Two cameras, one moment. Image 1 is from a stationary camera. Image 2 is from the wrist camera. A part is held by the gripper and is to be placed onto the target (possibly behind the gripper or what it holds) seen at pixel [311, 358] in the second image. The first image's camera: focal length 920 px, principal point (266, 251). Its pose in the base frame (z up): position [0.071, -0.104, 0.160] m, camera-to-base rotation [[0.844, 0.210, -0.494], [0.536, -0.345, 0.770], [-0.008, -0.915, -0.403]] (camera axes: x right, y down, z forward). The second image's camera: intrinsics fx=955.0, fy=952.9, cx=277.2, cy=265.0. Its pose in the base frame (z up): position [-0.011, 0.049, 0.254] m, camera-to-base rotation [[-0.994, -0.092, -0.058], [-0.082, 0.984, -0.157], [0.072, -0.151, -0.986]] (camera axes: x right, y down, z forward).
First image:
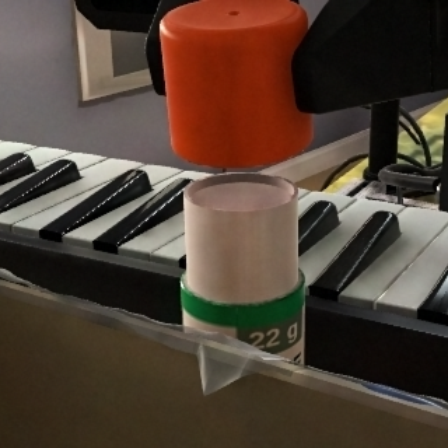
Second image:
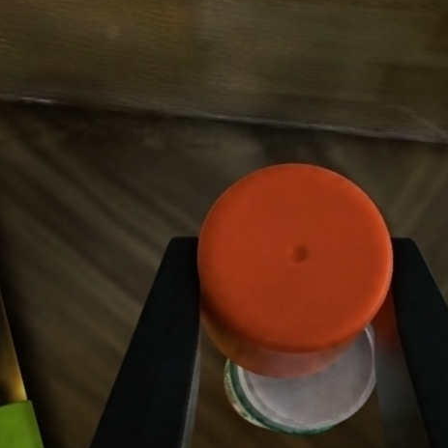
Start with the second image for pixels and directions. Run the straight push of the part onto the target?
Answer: Not yet. Swing the part's back end 6° toward the bottom of the picture, pivoting on its leading end. Move the part 6 mm to the right and 9 mm toward the bottom of the picture. Then push it straight on.
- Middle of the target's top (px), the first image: (240, 190)
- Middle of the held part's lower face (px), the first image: (242, 139)
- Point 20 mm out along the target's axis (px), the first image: (238, 91)
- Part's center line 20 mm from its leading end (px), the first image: (234, 31)
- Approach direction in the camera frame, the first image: [0.01, 0.91, 0.40]
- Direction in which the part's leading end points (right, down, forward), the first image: [0.06, 0.87, 0.49]
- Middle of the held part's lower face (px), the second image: (283, 294)
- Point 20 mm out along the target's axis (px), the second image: (325, 350)
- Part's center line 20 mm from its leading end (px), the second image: (294, 259)
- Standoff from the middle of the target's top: 14 mm
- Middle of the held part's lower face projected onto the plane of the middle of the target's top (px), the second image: (276, 304)
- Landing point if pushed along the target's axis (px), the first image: (243, 209)
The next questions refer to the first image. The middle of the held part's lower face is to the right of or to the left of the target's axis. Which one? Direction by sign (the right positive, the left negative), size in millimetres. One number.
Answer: 0
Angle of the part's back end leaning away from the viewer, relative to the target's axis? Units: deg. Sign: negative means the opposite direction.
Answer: -5
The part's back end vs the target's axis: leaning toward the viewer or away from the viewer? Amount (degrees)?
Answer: Toward, 5°
